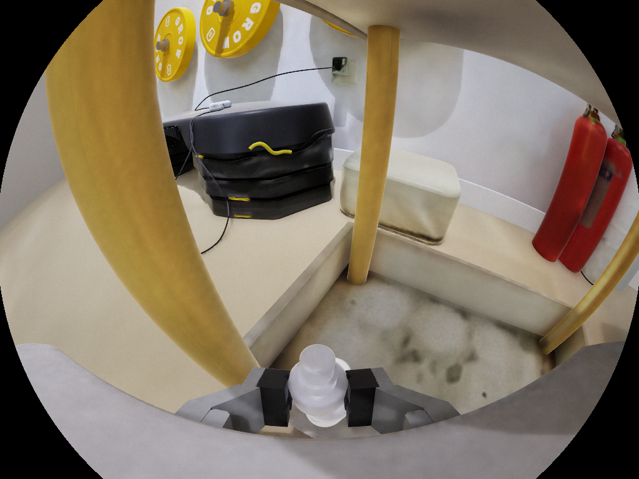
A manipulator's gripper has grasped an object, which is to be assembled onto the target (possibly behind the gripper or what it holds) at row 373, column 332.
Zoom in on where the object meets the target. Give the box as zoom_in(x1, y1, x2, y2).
zoom_in(260, 329, 410, 479)
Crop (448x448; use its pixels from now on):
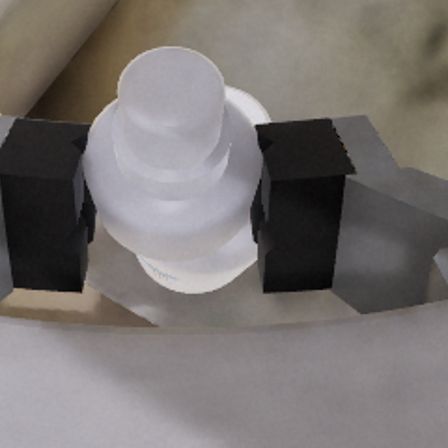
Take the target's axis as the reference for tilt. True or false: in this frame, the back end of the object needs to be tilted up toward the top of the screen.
False
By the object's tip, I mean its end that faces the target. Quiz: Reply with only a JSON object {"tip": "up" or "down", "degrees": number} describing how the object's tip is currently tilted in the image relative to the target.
{"tip": "down", "degrees": 6.4}
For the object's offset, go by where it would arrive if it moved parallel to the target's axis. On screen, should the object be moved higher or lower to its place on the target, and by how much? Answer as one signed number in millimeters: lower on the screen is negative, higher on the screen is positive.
+9.7 mm
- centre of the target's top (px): (217, 132)
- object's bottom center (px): (173, 190)
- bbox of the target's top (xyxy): [161, 83, 272, 183]
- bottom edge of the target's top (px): (218, 183)
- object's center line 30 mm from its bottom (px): (171, 103)
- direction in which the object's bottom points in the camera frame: [0.00, 0.84, 0.54]
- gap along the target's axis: 2.7 mm
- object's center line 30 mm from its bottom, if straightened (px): (173, 132)
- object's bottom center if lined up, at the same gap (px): (218, 127)
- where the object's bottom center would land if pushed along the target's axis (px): (173, 193)
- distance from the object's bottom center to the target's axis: 11.7 mm
